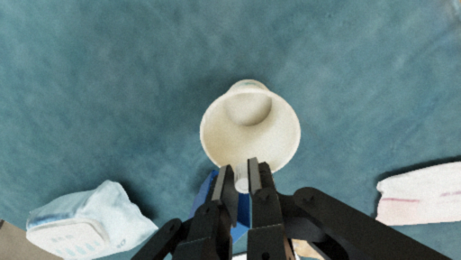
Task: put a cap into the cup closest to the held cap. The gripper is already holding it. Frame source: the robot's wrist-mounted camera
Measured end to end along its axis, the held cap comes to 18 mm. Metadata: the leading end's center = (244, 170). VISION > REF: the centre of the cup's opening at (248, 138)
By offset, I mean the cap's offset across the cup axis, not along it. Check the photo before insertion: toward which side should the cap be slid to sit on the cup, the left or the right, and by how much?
The right, 4.2 mm

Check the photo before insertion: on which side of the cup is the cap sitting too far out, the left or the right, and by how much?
The left, 4.2 mm

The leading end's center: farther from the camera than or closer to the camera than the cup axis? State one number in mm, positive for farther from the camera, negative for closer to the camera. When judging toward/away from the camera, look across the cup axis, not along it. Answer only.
26.4

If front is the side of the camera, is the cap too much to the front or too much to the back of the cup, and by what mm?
Too much to the back, 26.4 mm.

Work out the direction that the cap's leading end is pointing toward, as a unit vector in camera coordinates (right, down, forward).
[0.04, -0.41, 0.91]

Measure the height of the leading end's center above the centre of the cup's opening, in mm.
3.0 mm

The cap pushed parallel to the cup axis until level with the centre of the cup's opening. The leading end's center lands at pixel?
(244, 167)

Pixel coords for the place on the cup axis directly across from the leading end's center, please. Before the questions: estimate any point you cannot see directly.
(248, 140)
